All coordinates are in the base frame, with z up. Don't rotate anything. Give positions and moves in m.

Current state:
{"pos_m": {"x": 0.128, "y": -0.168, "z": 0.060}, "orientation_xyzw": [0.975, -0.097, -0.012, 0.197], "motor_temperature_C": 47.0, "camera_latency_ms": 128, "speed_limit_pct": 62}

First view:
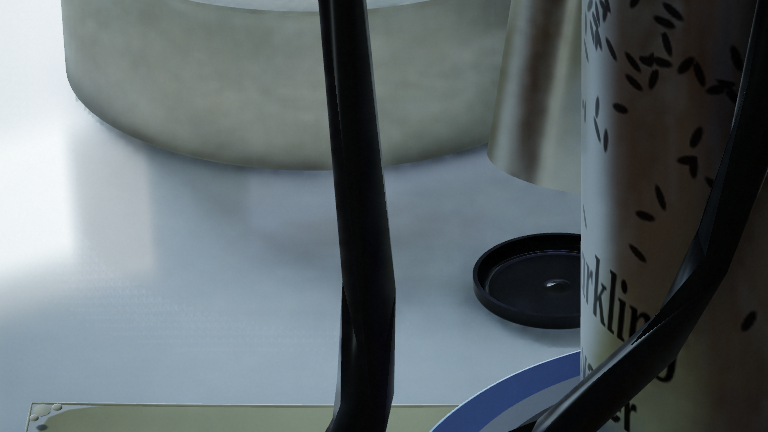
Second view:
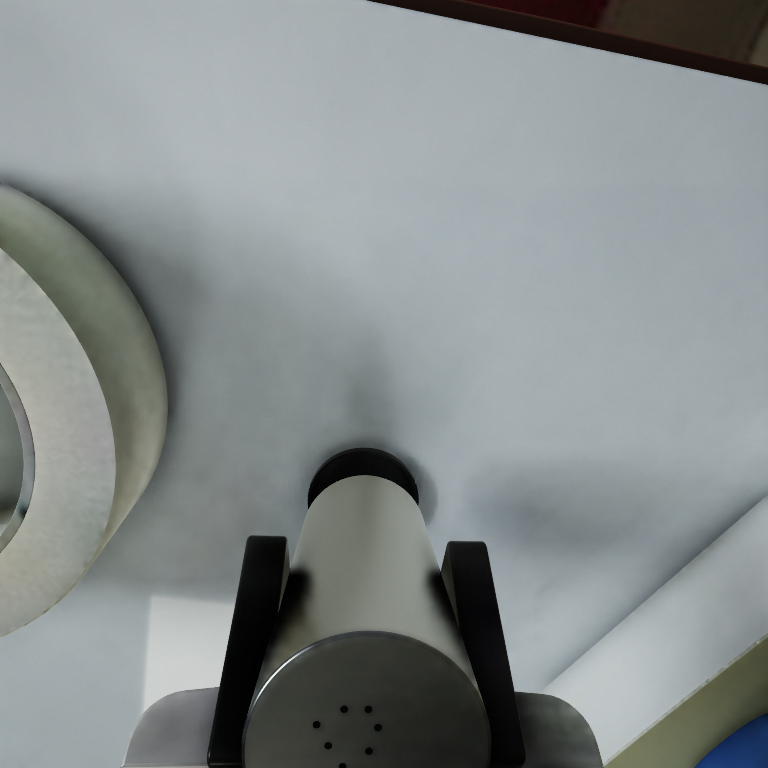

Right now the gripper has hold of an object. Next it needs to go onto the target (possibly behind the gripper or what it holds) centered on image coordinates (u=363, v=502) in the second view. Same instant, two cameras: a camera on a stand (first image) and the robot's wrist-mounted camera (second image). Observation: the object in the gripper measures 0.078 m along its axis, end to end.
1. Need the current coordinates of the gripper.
{"x": 0.128, "y": -0.168, "z": 0.060}
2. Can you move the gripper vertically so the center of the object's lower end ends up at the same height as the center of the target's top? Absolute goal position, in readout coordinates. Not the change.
{"x": 0.128, "y": -0.168, "z": 0.037}
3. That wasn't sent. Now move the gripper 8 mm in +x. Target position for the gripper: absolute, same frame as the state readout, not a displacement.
{"x": 0.136, "y": -0.168, "z": 0.060}
